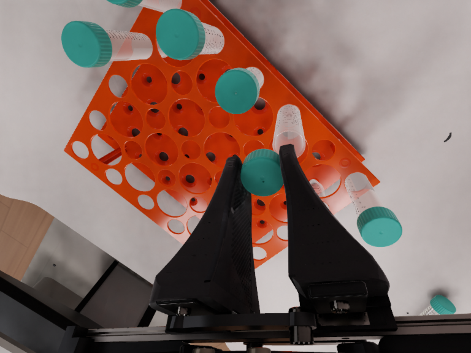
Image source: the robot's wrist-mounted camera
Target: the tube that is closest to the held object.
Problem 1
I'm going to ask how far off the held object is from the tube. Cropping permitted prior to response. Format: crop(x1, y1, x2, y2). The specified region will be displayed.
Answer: crop(210, 80, 340, 210)
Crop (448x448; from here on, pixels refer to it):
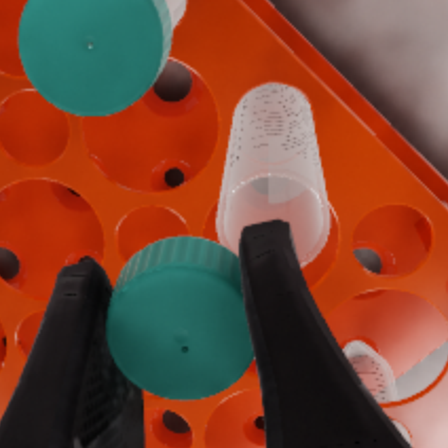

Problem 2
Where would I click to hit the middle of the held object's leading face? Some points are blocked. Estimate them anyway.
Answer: (185,304)

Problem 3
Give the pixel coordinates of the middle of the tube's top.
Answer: (272,223)

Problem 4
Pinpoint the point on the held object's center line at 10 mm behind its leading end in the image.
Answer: (181,334)

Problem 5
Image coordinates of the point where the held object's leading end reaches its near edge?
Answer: (191,235)

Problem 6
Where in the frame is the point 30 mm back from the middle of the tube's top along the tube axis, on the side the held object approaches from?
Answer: (273,304)

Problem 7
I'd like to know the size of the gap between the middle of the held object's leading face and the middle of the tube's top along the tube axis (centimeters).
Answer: 0.94

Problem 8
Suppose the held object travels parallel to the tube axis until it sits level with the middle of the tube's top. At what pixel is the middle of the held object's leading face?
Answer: (190,280)

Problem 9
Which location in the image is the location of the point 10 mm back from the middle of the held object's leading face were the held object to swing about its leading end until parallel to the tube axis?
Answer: (179,333)

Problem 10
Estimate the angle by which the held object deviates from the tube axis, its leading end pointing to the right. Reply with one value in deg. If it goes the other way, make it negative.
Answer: -1

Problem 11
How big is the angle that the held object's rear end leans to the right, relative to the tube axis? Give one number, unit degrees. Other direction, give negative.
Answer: +1

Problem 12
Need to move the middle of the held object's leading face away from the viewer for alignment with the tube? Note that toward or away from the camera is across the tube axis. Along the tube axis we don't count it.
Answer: no

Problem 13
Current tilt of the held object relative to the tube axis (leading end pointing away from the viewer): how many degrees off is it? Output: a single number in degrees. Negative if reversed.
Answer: -1
